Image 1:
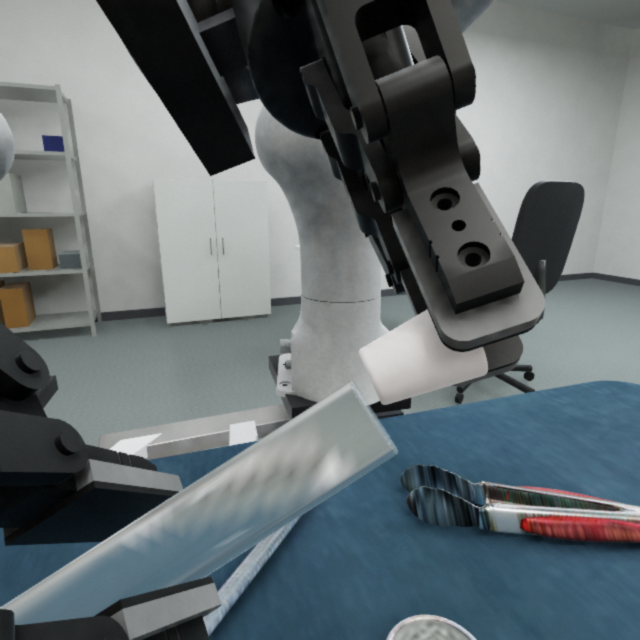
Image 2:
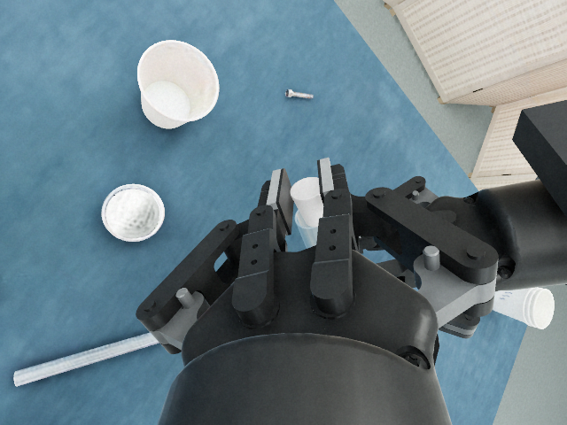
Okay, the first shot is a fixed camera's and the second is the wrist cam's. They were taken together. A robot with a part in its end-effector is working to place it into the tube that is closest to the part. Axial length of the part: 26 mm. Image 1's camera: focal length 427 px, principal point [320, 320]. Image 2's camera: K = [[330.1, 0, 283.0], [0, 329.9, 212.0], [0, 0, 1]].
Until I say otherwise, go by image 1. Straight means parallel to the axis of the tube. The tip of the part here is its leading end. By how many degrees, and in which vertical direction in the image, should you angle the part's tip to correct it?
9° down

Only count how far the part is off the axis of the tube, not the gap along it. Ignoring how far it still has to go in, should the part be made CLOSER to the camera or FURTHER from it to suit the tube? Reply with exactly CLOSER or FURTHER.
FURTHER

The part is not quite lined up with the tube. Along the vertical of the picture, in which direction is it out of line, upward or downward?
Upward

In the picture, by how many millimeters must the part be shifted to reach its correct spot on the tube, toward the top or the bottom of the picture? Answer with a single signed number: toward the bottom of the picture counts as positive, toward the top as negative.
+8.5 mm
